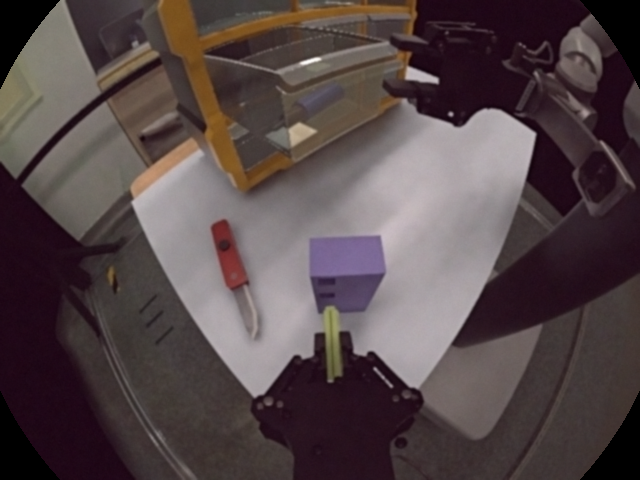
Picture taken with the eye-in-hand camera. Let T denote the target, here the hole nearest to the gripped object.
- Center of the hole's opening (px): [327, 295]
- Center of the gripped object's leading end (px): [330, 307]
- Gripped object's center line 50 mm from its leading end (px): [334, 372]
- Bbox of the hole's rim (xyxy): [318, 292, 334, 298]
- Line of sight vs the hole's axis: 73°
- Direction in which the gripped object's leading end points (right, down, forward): [-0.04, -0.88, 0.48]
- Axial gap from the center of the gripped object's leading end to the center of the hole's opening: 10.0 mm
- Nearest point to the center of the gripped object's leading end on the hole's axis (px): [327, 307]
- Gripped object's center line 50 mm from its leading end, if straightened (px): [332, 372]
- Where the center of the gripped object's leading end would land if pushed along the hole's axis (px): [330, 295]
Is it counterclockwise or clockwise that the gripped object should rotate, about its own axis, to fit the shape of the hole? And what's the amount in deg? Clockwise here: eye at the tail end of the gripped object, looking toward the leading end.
Hard to tell from this view: somewhere between 16° clockwise and 14° counterclockwise. A closer look or another angle would help.
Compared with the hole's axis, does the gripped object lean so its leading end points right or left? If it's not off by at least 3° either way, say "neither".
neither
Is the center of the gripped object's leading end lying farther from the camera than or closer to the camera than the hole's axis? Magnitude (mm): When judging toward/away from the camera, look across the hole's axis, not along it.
Unclear from this view: somewhere between 8.0 mm closer and 4.0 mm farther. A closer look or another angle would help.
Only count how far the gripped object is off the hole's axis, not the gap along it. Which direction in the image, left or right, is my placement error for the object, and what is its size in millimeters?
Right, 2.6 mm
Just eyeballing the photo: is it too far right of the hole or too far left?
It's too far right.
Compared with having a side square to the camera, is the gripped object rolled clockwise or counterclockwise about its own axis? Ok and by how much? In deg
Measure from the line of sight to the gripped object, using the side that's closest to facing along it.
Hard to tell from this view: somewhere between 0° and 31° counterclockwise. A closer look or another angle would help.
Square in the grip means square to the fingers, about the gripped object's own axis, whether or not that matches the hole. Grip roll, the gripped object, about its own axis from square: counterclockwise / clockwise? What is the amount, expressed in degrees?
Can't tell exactly from this view: probably between 15° clockwise and 15° counterclockwise. I'd look again from closer, or from another side.
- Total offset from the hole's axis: 2.7 mm
